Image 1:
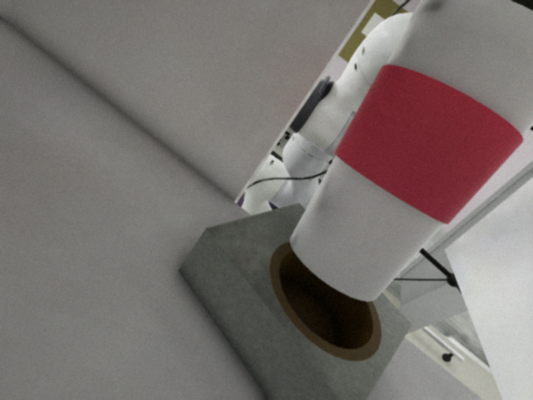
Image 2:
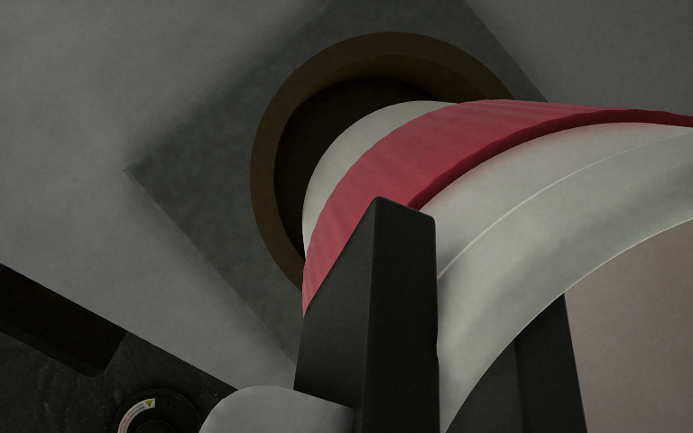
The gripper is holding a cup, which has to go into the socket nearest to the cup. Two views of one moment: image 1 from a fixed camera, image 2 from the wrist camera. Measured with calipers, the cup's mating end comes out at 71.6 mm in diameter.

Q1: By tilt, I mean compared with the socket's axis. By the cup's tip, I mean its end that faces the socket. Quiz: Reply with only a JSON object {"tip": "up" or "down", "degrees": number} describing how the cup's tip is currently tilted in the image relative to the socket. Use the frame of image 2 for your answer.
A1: {"tip": "up", "degrees": 14}
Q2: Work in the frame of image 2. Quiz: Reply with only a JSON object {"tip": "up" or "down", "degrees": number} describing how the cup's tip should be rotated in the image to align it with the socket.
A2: {"tip": "down", "degrees": 14}
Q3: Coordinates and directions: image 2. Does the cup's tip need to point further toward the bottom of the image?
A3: Yes
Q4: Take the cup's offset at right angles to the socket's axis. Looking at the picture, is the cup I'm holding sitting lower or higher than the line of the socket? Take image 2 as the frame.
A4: lower
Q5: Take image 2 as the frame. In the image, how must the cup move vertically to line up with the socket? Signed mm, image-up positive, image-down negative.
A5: +12.4 mm
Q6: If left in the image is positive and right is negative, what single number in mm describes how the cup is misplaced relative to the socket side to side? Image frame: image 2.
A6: -2.9 mm
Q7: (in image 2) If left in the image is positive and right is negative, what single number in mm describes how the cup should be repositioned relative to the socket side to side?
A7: +2.9 mm
